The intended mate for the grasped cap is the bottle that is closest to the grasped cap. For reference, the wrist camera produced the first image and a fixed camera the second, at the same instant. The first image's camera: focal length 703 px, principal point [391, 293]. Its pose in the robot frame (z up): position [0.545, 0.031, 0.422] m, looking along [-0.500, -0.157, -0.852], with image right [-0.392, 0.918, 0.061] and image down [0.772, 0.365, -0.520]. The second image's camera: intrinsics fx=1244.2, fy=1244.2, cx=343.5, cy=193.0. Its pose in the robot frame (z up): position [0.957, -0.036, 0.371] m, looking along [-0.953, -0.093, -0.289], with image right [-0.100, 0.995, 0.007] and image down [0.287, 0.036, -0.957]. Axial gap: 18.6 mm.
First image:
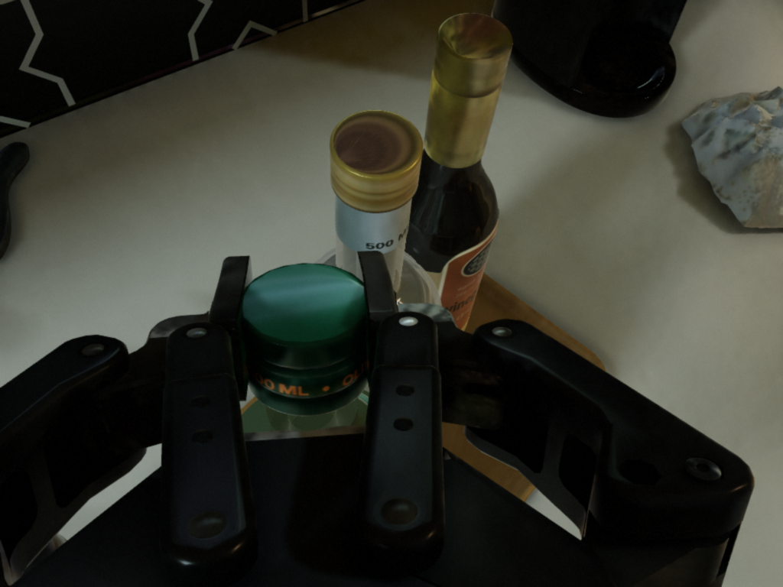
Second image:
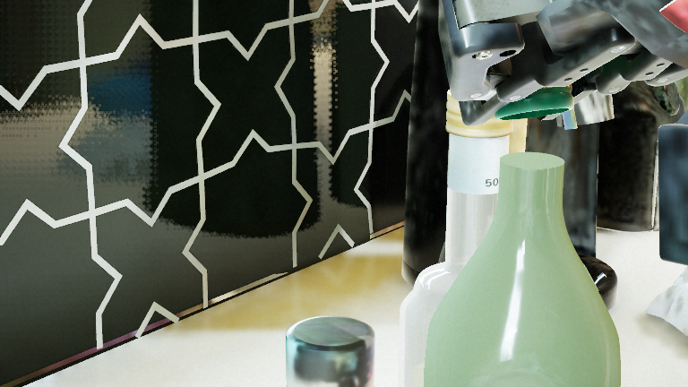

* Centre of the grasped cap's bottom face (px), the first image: [309, 372]
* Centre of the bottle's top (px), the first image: [312, 401]
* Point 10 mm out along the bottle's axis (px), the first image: [310, 386]
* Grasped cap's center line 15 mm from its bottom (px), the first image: [306, 327]
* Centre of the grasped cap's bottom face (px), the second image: [534, 114]
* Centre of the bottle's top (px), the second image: [532, 160]
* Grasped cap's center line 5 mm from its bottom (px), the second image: [532, 101]
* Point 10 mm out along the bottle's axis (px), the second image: [533, 135]
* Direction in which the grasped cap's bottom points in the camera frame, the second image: [0.12, 0.99, -0.05]
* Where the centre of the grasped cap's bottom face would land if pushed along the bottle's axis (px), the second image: [531, 160]
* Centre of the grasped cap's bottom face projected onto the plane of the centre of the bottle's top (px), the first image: [311, 401]

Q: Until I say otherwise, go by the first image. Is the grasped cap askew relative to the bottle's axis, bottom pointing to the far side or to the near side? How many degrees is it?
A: 21 degrees to the near side

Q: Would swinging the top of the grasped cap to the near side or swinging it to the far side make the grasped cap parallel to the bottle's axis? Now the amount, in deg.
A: 21 degrees to the near side

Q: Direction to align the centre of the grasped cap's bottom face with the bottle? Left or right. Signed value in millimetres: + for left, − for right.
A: -0.1

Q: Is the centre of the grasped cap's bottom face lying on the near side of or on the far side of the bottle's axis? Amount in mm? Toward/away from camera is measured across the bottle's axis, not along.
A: 0.1 mm to the near side

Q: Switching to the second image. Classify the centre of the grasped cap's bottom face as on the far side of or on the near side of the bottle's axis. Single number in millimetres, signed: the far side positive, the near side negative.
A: -0.1
